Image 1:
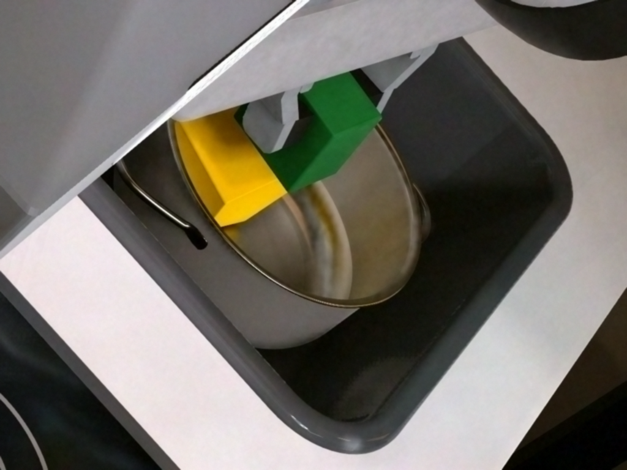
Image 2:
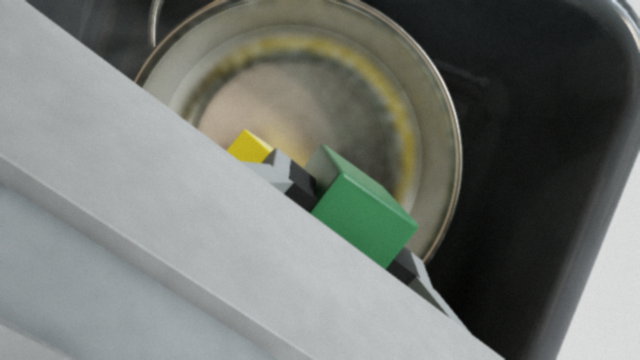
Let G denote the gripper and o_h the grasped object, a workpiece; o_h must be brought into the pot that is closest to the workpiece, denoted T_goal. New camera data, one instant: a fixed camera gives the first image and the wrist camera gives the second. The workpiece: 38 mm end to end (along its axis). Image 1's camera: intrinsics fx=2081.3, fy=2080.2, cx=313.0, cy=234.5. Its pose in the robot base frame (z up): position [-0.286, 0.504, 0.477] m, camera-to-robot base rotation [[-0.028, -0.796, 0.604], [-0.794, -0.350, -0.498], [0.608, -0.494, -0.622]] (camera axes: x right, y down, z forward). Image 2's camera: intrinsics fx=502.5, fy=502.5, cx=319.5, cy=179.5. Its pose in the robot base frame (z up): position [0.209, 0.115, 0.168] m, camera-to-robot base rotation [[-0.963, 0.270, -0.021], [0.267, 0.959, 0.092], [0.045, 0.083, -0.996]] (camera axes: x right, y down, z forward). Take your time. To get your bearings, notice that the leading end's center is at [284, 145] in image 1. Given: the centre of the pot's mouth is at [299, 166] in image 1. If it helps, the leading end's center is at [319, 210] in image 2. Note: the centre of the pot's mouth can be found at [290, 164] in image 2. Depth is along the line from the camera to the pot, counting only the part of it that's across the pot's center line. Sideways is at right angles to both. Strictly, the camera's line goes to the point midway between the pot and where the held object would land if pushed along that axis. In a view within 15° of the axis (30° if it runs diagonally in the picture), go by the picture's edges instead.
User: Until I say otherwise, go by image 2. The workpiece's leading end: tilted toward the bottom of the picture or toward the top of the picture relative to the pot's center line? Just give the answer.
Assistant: up
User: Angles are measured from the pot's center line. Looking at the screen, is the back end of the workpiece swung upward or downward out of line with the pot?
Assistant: downward
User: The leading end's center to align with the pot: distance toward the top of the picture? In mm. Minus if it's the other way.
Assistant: 14.2
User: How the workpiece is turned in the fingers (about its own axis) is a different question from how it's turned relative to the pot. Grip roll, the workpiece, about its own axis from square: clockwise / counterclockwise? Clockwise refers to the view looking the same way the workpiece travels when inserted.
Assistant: counterclockwise
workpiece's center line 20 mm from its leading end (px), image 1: [308, 114]
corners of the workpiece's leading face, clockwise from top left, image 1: [231, 115], [280, 97], [336, 174], [287, 194]
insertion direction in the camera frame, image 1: [-0.61, 0.49, 0.62]
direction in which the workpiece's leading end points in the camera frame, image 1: [-0.45, 0.52, 0.73]
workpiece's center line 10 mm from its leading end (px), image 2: [323, 220]
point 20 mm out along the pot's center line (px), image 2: [289, 168]
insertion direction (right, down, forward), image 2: [-0.05, -0.08, 1.00]
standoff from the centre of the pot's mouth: 12.0 mm
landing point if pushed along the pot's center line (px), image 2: [317, 205]
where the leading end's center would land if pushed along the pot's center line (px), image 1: [265, 161]
